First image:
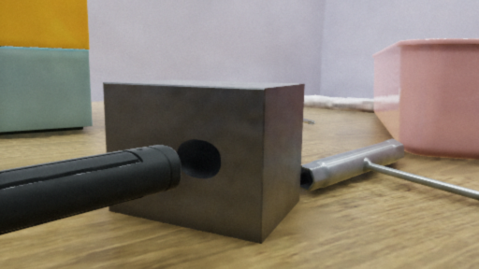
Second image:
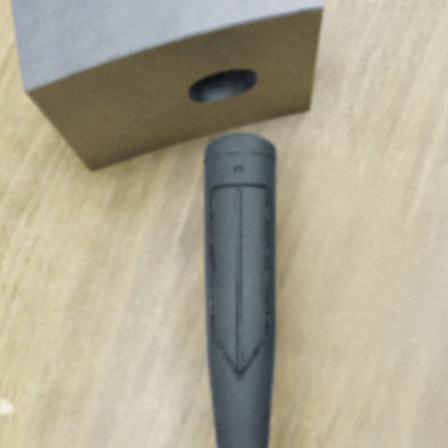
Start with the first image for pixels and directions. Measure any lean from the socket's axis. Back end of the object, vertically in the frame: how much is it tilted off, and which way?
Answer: 7°, up

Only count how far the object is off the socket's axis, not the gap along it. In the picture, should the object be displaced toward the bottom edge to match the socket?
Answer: Yes

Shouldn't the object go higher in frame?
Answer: No

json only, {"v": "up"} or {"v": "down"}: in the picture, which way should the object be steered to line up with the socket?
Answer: {"v": "down"}

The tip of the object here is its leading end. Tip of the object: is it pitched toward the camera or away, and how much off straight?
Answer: Toward, 13°

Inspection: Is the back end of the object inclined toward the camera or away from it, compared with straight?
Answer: The back end is inclined 13° away from the camera.
